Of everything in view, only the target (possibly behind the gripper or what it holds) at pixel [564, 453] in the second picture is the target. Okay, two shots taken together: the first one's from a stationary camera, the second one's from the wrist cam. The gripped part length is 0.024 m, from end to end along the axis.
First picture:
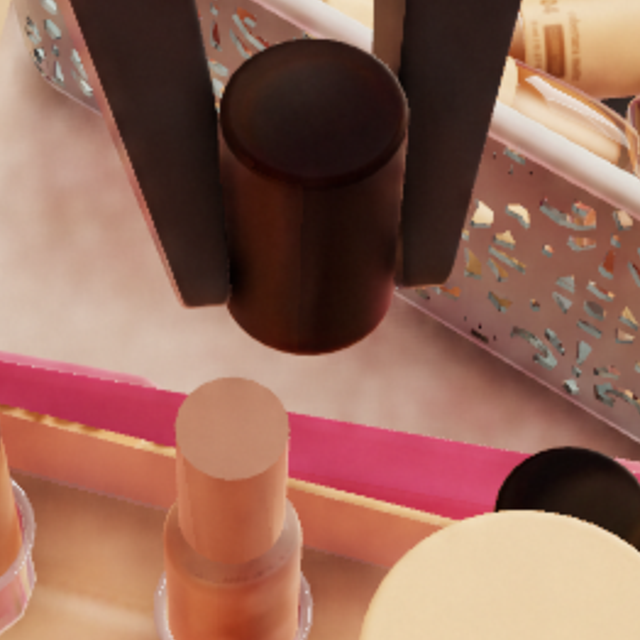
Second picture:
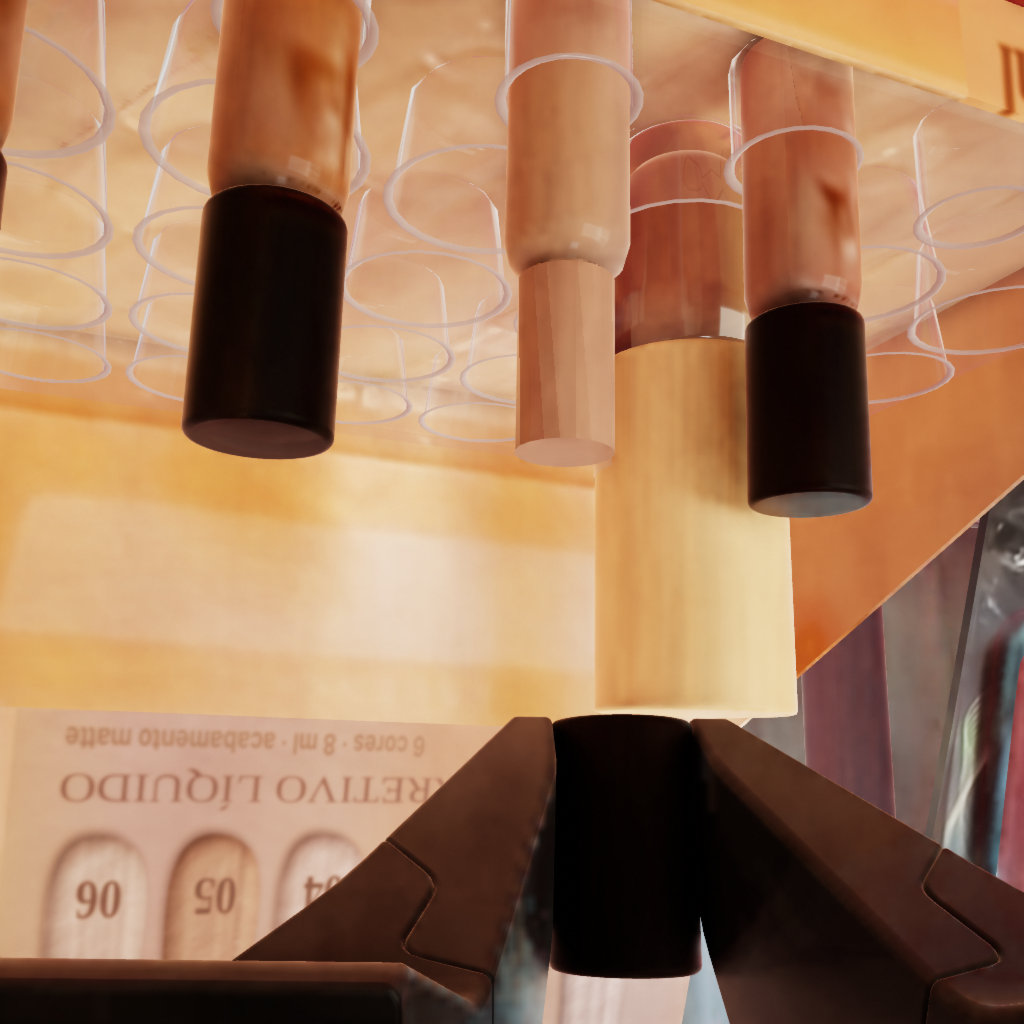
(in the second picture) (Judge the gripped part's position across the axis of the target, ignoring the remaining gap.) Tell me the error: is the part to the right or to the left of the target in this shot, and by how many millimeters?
To the right, 6 millimeters
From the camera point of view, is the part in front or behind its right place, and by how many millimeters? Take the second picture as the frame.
Behind, 2 mm
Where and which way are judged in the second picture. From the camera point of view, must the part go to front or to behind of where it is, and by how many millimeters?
To front, 2 mm
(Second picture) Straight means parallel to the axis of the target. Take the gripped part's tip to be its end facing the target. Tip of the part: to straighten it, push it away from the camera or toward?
Toward
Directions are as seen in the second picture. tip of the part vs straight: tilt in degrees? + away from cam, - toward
+5°
